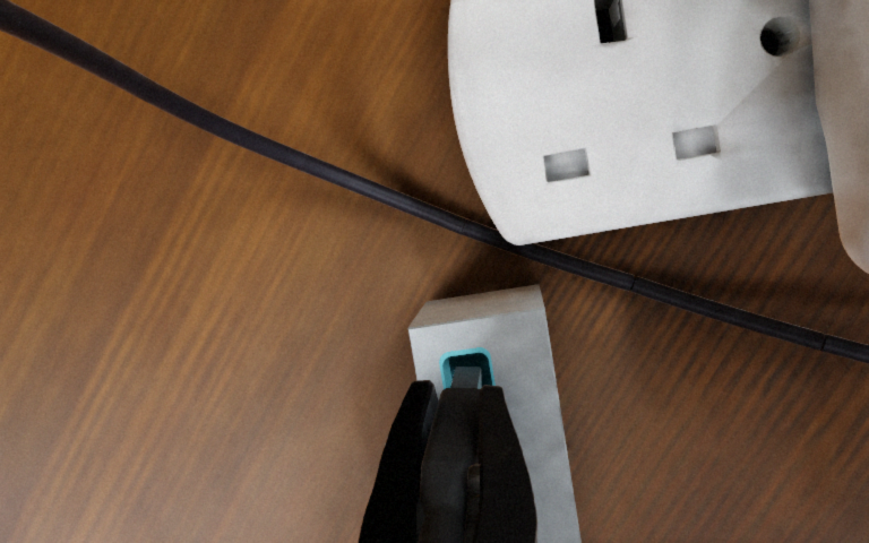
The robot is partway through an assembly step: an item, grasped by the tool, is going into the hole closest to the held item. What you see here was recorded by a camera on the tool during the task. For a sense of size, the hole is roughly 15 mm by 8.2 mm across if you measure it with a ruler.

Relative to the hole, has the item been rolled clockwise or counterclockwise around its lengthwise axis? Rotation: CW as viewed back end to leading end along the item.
clockwise
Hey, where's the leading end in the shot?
(468, 398)
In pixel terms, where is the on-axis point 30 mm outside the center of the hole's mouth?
(459, 452)
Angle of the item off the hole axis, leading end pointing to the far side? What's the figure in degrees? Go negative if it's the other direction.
-10
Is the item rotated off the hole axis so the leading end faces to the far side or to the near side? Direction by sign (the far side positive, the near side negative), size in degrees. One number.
-10
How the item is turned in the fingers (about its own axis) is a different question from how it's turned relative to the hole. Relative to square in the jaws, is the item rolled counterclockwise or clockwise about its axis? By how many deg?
counterclockwise, 1°
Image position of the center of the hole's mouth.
(470, 395)
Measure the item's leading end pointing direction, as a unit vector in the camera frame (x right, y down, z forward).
[0.12, -0.28, 0.95]
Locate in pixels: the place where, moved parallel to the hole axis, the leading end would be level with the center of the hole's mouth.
(469, 395)
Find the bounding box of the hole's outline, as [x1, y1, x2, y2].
[441, 351, 500, 439]
